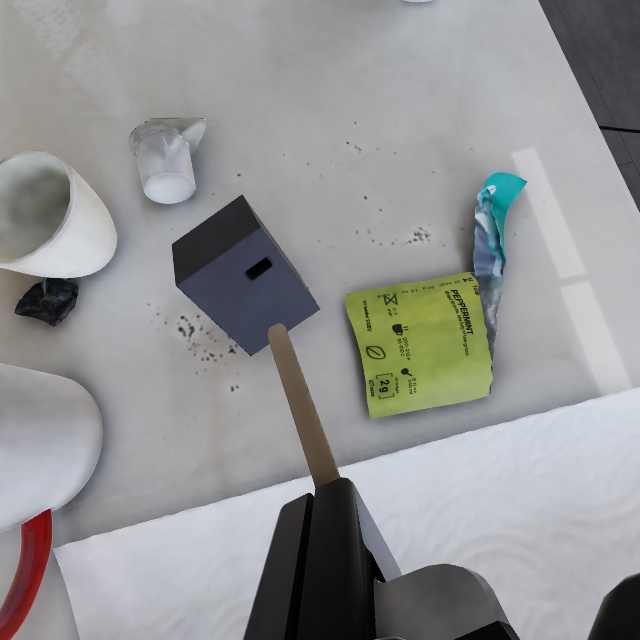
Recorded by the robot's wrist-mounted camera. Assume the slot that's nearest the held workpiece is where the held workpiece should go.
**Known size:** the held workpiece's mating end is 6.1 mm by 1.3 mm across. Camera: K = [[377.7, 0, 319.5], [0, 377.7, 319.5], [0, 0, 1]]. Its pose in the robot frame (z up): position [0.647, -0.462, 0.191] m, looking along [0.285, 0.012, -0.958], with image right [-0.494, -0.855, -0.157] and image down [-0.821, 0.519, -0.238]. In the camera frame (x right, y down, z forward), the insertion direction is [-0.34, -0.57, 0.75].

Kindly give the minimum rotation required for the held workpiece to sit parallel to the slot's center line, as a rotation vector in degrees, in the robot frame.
[3, 10, 5]

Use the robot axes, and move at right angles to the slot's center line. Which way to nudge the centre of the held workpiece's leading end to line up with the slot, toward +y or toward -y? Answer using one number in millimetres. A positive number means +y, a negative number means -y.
-2.7

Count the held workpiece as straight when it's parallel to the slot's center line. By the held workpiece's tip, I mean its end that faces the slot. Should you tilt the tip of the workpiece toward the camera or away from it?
away

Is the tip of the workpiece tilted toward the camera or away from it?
toward

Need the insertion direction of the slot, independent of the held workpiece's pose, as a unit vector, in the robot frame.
[0.85, 0.00, -0.53]

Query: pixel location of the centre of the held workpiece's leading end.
(274, 326)

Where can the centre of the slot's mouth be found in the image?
(259, 269)

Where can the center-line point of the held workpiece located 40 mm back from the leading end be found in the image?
(319, 459)

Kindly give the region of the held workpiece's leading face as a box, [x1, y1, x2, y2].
[265, 320, 283, 331]

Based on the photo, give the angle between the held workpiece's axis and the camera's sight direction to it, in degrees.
50 degrees

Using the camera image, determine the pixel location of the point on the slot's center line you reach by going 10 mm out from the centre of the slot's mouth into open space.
(265, 283)

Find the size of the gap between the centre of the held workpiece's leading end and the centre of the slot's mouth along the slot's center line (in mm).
32.7 mm

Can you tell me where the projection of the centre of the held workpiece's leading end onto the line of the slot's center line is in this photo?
(283, 323)

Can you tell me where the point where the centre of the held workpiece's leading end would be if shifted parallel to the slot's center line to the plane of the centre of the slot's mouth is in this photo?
(251, 271)
